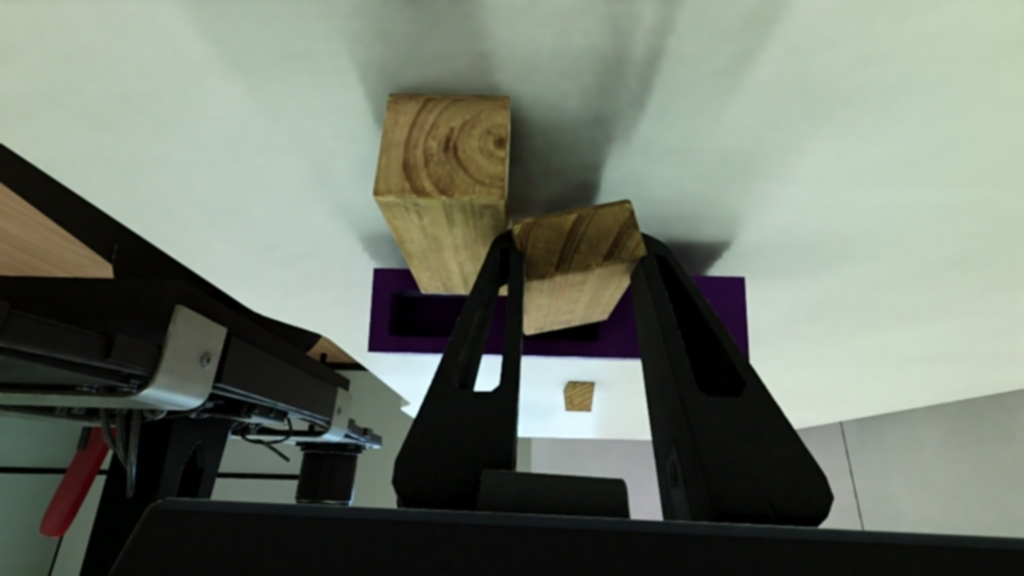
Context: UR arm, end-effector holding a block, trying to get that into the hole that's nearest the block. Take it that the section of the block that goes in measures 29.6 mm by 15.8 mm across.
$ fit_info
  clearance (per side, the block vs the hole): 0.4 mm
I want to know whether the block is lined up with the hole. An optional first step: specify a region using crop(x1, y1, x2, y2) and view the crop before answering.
crop(460, 210, 630, 380)
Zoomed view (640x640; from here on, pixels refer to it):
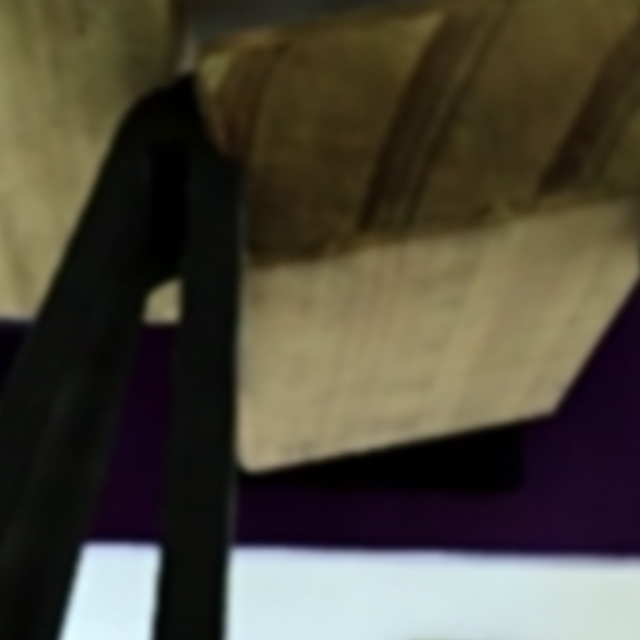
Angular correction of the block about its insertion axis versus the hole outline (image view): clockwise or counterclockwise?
clockwise
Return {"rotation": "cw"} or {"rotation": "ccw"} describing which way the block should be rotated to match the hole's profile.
{"rotation": "cw"}
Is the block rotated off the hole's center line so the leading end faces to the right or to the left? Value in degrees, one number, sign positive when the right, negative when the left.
+1
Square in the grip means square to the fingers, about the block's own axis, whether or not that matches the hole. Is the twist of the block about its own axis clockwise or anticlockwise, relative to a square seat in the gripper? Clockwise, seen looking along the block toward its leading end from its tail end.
Anticlockwise
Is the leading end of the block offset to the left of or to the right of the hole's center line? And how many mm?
Right, 1.1 mm
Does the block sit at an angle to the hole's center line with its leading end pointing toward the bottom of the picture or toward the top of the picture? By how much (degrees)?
Down, 8°
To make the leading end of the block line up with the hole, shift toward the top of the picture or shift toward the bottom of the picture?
Down
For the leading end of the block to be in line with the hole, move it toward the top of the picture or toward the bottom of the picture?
Down
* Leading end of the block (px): [380, 364]
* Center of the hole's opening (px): [363, 401]
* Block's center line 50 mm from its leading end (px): [433, 162]
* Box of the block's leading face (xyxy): [207, 254, 557, 476]
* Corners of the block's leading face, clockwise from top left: [207, 314], [515, 254], [557, 414], [240, 476]
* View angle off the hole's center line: 8°
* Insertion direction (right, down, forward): [0.00, 0.17, 0.99]
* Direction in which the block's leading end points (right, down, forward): [0.02, 0.31, 0.95]
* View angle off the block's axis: 16°
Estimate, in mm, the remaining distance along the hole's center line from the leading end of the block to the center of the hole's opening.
Can't tell exactly from nearly end-on: probably 0 to 15 mm. A look from the side would help.
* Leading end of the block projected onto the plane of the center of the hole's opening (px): [374, 371]
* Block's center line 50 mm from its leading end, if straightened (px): [454, 267]
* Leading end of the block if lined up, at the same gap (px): [368, 395]
